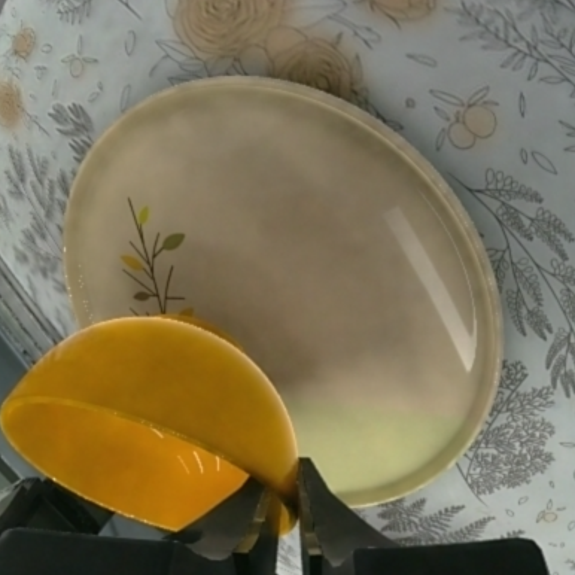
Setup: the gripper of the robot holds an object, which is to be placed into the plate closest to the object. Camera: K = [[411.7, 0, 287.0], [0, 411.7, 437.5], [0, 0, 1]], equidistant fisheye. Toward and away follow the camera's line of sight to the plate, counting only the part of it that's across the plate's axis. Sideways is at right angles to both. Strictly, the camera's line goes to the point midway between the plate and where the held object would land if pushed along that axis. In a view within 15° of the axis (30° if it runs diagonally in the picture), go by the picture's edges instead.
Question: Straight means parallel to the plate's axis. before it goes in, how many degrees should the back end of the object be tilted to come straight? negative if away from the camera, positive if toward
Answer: +1.9°

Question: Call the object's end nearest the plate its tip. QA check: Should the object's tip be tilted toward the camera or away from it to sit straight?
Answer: The tip should be tilted 1.9° away from the camera.

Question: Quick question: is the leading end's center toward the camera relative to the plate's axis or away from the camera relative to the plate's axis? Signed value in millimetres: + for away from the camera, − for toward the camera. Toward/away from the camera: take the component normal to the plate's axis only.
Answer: 10.6

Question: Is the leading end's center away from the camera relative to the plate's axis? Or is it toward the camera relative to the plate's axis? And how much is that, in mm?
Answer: Away, 10.6 mm

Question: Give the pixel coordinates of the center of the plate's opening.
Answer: [232, 345]

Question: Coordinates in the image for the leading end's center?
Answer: [190, 360]

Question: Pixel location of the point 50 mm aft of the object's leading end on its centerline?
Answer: [147, 468]

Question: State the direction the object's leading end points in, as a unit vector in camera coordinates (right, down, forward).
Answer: [0.19, -0.86, 0.47]

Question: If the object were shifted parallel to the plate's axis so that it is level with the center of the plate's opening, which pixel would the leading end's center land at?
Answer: [207, 343]
